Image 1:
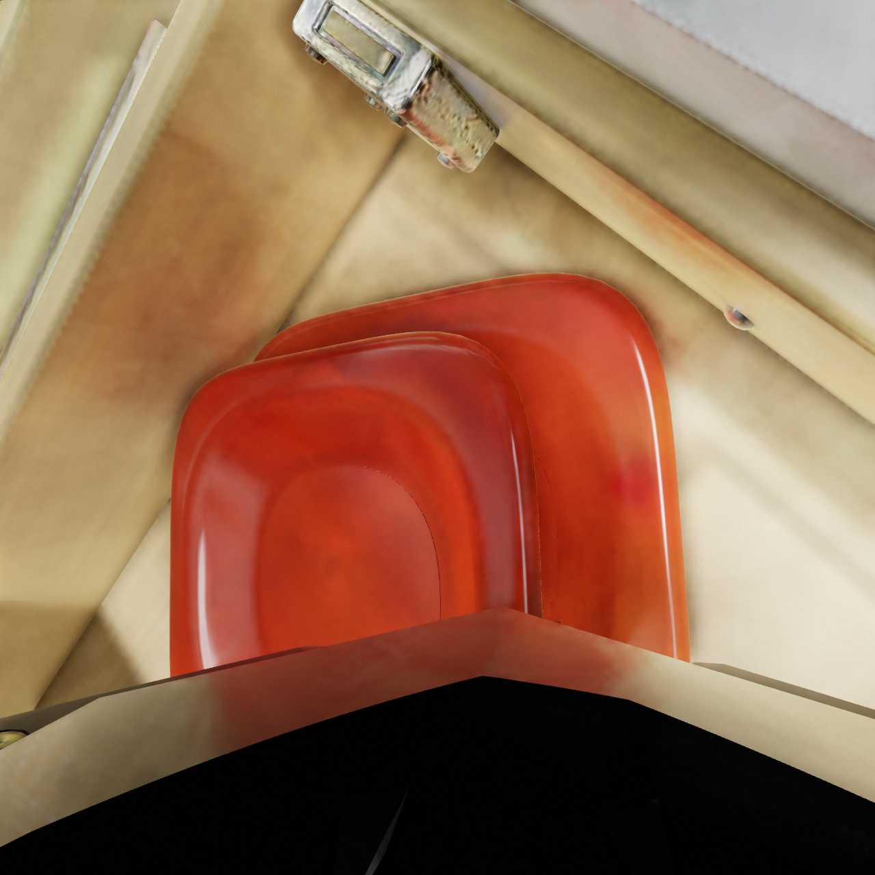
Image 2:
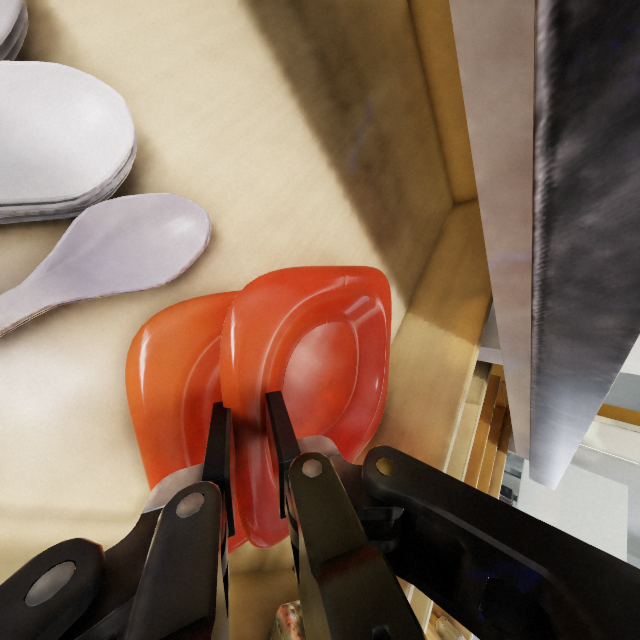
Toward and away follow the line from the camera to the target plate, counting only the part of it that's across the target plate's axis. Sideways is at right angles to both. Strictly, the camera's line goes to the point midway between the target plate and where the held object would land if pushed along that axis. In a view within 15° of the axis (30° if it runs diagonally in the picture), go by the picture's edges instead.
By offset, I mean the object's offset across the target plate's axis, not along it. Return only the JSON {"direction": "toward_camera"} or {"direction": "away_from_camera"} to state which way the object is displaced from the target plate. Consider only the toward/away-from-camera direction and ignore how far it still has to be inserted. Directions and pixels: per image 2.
{"direction": "away_from_camera"}
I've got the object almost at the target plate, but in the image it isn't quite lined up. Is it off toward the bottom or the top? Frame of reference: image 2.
top
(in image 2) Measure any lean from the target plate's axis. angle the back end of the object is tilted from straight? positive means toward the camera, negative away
-7°
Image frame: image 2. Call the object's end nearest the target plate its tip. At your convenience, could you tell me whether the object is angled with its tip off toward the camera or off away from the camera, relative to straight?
Toward
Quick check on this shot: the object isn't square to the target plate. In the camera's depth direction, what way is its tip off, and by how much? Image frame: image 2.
Toward the camera, 7°
